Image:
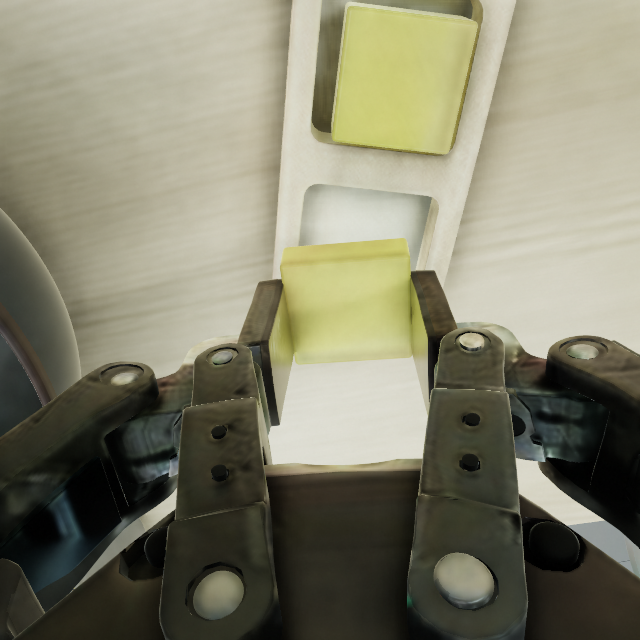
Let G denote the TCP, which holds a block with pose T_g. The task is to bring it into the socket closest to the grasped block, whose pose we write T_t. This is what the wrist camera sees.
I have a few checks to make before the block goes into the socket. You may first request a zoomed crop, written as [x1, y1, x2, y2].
[190, 140, 490, 440]
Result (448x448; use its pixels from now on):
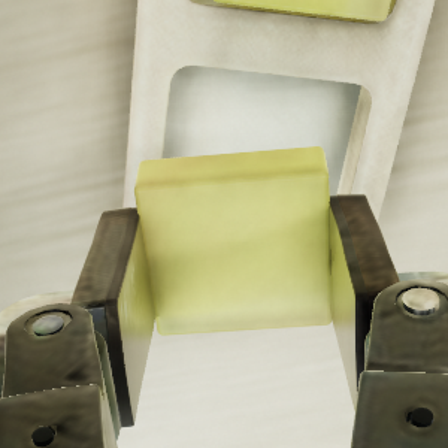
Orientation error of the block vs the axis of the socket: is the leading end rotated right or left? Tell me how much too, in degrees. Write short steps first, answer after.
Leading end at [237, 228]
10 mm back along its center line: [237, 258]
If it were straight, that would be at [239, 256]
The difference has a component of 1.7 px left
At about 5.7 px/mm, that's 1.7 / 5.7 = 0.3 mm
Its back end leans asin(0.3 / 10) = 2° that way, so its leading end points right
Final answer: Right, 2 deg
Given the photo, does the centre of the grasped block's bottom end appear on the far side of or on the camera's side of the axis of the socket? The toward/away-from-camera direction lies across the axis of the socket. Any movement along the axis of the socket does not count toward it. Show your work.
Leading end at [237, 228], socket at [258, 167]
Gap along the axis ≈ 20.2 mm
Pushed straight in, it lands at [234, 180]
Its miss has a component of 10.5 px away from the camera
Scale that way ≈ 4.44 px/mm
Offset = 10.5 / 4.44 = 2.4 mm
Final answer: Far side
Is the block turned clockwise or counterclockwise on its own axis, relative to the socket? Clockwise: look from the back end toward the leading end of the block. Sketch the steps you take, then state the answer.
Across its leading end, its midline runs from [150, 235] to [325, 222]
Matched to the socket, that would run from [149, 218] to [324, 238]
So it's rolled about 12° counterclockwise
Final answer: Counterclockwise
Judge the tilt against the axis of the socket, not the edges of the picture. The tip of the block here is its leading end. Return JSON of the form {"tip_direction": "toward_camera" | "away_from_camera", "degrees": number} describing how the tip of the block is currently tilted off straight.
{"tip_direction": "toward_camera", "degrees": 2}
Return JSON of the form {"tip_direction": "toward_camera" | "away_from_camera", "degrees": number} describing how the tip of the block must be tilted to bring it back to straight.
{"tip_direction": "away_from_camera", "degrees": 2}
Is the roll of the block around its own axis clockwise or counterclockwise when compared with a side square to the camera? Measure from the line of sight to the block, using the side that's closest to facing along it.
Counterclockwise
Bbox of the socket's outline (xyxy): [153, 63, 376, 259]
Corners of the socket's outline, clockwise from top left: [171, 63], [376, 85], [336, 259], [153, 241]
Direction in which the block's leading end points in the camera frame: [0.04, -0.56, 0.83]
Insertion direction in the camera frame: [0.01, -0.53, 0.85]
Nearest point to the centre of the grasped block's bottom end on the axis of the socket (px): [264, 214]
